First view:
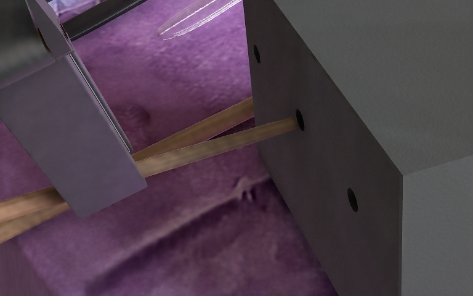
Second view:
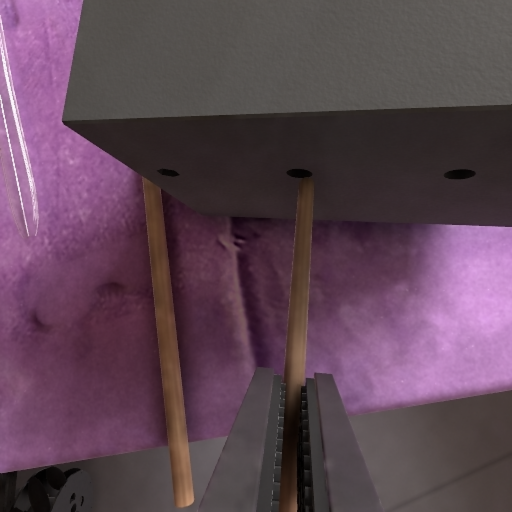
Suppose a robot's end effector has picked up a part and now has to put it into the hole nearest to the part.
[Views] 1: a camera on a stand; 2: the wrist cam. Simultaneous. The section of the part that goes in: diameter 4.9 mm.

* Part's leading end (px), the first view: [297, 122]
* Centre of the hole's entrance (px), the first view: [300, 120]
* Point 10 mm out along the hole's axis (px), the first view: [269, 128]
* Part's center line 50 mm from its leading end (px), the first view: [140, 169]
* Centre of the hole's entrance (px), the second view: [299, 173]
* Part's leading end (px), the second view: [306, 178]
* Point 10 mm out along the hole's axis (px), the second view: [296, 208]
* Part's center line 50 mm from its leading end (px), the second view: [294, 367]
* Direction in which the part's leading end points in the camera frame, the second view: [0.08, -0.99, 0.13]
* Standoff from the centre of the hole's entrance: 1.9 mm
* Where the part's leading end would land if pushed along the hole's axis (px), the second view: [307, 171]
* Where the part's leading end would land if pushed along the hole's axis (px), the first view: [302, 120]
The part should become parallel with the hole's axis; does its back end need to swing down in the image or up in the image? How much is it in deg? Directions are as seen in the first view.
Up, 1°
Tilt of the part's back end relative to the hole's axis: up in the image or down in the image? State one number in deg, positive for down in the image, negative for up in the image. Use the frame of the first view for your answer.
1
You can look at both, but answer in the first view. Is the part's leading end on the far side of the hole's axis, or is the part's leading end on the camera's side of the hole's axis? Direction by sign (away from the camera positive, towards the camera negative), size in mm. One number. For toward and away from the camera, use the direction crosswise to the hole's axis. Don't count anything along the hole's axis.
-2.9
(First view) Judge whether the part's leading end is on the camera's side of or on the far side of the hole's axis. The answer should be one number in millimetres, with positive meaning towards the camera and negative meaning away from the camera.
2.9
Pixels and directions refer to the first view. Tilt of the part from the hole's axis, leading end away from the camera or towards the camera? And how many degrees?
Away, 1°
